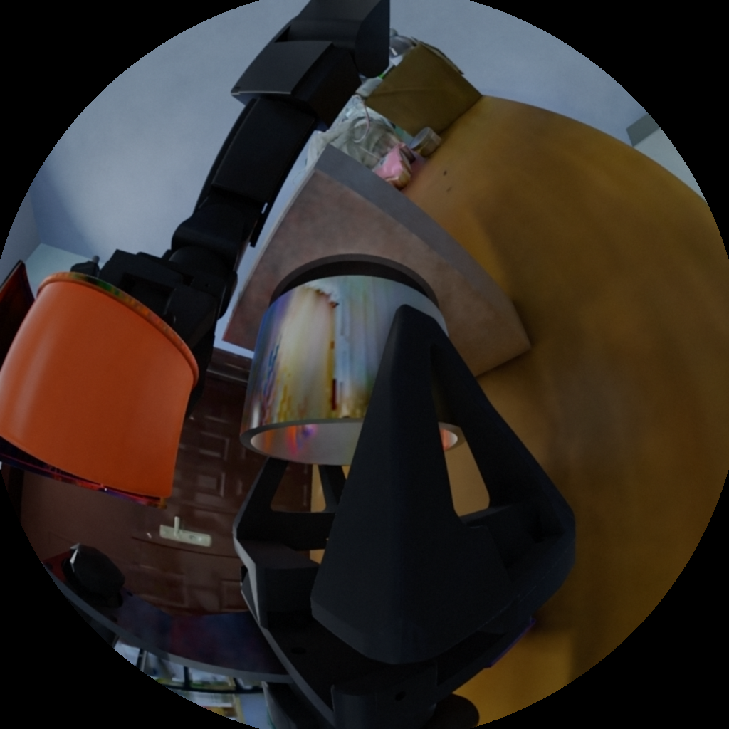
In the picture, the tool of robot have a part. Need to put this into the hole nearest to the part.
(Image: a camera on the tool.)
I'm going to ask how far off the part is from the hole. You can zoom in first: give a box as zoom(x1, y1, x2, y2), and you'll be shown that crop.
zoom(110, 150, 510, 550)
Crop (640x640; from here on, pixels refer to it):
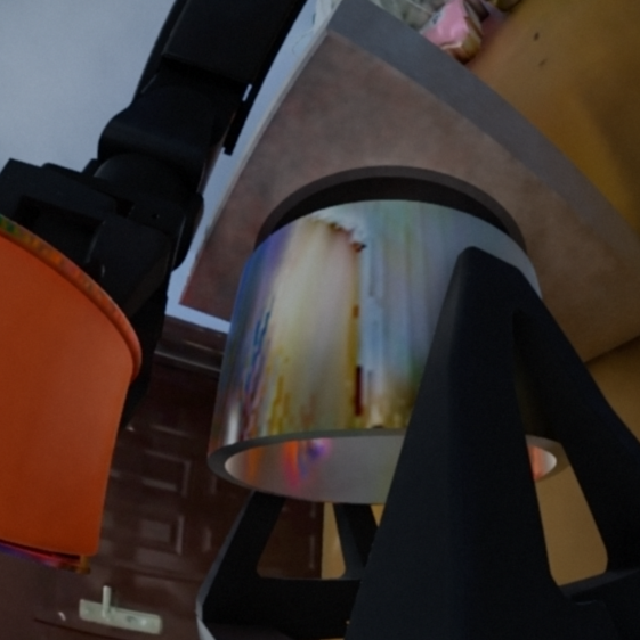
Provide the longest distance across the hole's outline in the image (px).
253 px
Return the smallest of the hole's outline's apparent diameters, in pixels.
167 px
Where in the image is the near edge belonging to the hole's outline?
(391, 176)
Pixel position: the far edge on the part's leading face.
(388, 377)
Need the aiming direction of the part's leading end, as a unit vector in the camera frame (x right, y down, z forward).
[-0.03, -0.87, 0.50]
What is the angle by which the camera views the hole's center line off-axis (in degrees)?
50°
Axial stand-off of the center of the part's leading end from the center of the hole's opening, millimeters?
22.2 mm
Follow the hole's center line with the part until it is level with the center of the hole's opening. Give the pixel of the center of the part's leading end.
(389, 256)
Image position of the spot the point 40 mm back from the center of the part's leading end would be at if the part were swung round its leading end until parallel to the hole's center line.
(387, 453)
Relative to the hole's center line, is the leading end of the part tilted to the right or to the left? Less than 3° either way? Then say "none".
none
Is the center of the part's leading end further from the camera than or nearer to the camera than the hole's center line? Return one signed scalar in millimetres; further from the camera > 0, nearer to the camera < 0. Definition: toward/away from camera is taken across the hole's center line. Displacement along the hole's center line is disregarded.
-11.1
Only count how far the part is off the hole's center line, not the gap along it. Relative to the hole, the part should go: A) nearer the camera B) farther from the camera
B
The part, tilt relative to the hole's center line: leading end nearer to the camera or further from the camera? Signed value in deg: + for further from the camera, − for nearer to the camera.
-1
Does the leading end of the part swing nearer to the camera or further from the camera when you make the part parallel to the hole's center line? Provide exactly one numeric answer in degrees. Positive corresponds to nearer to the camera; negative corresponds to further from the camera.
-1
